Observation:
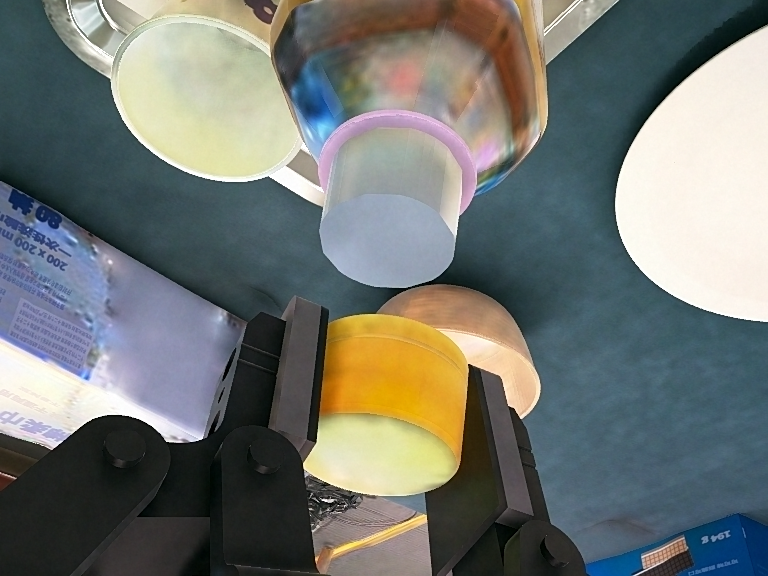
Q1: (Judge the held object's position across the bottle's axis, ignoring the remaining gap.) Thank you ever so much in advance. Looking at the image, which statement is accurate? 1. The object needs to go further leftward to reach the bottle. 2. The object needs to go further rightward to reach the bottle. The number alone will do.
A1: 1
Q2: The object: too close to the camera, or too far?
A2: Too far
